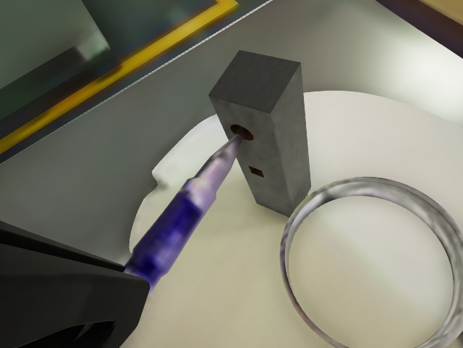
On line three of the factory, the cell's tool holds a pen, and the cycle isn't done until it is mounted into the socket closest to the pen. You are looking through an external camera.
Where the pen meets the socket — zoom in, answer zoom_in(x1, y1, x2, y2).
zoom_in(170, 100, 280, 210)
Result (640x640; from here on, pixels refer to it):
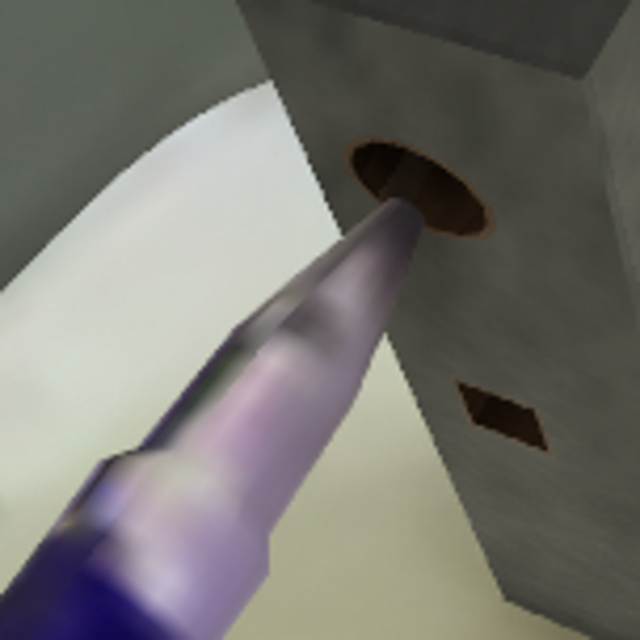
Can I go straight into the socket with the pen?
Not yet. Swing the pen's tail end 3° right and 6° to the far side, pivoting on its leading end. Then guide it straight in.
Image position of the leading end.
(405, 212)
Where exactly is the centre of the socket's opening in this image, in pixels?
(418, 191)
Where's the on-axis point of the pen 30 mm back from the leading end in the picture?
(149, 574)
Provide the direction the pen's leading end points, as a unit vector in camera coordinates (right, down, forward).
[0.51, -0.75, 0.42]
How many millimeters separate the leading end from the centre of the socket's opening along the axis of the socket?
1.8 mm
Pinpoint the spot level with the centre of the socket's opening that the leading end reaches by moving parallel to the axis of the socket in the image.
(419, 190)
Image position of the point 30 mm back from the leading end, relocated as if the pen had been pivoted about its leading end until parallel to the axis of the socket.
(164, 600)
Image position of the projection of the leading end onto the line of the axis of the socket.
(405, 213)
